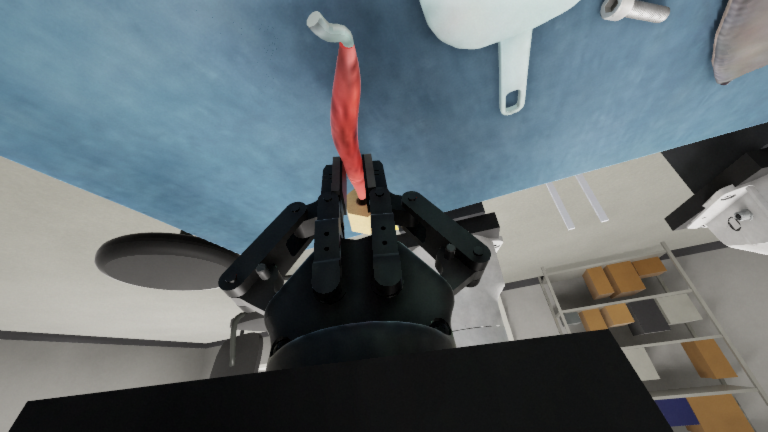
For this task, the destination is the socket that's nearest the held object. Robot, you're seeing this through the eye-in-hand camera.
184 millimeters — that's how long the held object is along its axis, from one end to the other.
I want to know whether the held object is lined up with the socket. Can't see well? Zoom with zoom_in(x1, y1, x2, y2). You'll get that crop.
zoom_in(310, 130, 410, 230)
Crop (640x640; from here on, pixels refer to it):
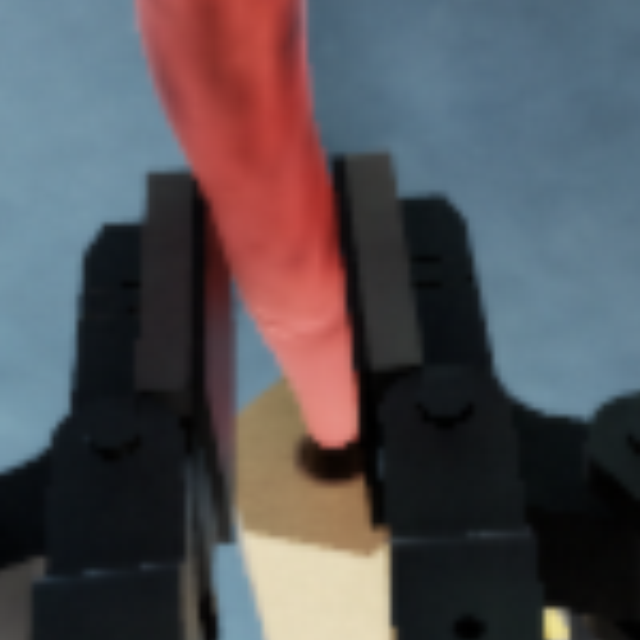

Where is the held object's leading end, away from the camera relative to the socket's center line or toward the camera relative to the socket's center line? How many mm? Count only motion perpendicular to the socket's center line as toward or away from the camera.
1.8 mm away

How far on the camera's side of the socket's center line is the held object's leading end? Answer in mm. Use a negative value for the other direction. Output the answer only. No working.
-1.8

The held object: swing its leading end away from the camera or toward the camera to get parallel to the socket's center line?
Toward

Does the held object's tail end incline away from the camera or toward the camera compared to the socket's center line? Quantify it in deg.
16° toward
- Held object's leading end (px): [333, 421]
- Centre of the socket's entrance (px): [337, 453]
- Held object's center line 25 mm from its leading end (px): [323, 364]
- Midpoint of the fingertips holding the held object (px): [281, 269]
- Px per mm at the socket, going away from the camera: 5.5
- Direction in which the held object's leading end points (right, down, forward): [-0.02, 0.25, 0.97]
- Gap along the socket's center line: 6.1 mm
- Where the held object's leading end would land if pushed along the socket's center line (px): [335, 444]
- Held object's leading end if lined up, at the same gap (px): [334, 431]
